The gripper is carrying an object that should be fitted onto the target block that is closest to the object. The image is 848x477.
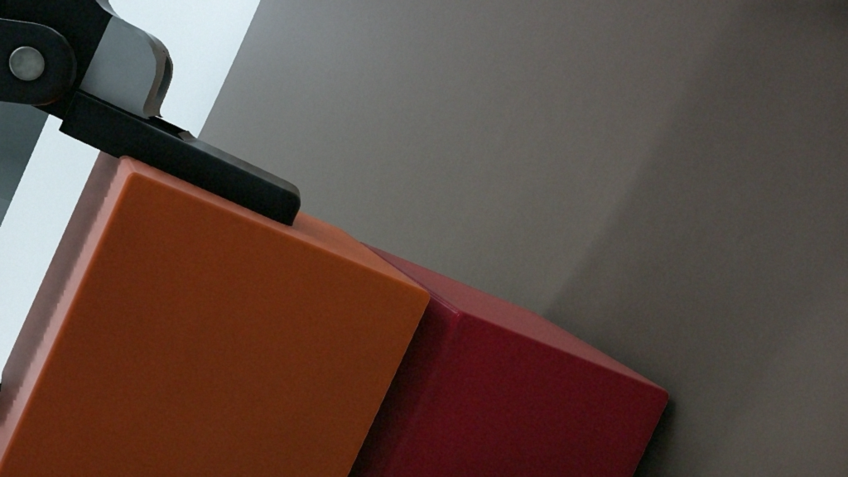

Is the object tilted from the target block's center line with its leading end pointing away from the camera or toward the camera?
toward
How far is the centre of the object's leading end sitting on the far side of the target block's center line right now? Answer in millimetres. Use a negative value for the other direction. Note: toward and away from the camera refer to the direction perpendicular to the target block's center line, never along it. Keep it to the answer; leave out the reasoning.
2.9
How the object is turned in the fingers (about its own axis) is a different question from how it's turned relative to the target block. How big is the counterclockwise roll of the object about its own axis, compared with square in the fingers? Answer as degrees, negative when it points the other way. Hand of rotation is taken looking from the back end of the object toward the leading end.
1
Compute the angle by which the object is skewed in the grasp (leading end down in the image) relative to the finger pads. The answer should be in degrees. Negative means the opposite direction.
-1
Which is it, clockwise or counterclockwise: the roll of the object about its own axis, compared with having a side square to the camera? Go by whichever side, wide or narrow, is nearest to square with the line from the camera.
clockwise
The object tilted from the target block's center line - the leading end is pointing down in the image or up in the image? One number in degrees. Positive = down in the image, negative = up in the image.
1
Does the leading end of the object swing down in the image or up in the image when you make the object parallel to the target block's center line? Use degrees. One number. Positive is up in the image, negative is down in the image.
1
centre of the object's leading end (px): (326, 381)
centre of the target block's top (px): (344, 392)
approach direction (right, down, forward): [0.81, 0.34, 0.47]
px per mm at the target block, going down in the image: 5.7
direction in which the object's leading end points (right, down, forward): [0.83, 0.36, 0.42]
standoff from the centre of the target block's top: 2.7 mm
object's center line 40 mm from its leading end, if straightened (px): (112, 313)
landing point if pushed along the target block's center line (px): (339, 385)
